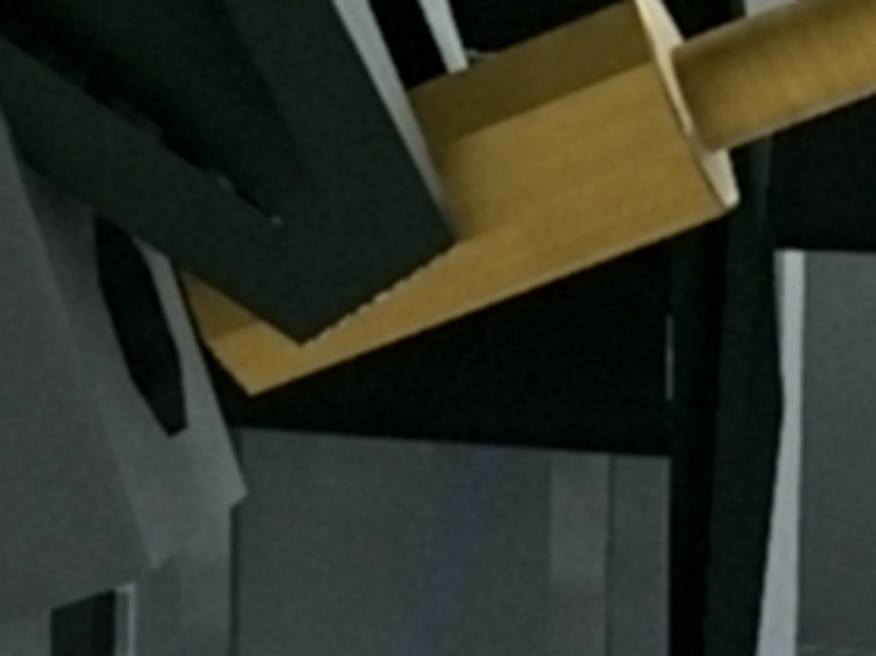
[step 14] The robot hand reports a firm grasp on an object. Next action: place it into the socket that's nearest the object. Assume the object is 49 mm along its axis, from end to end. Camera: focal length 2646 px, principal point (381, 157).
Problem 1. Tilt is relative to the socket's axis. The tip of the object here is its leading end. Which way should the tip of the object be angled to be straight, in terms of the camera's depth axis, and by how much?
Toward the camera, 8°
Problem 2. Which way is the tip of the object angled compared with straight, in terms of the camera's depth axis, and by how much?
Away from the camera, 8°
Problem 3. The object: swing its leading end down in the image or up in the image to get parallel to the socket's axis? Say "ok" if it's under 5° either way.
ok
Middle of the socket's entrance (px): (141, 321)
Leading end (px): (220, 287)
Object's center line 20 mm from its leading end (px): (552, 156)
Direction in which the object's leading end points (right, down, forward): [-0.90, 0.36, 0.26]
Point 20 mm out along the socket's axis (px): (478, 207)
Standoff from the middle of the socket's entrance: 5.2 mm
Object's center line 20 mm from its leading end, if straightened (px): (564, 170)
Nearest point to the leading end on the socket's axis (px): (228, 292)
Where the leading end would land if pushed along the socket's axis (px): (132, 317)
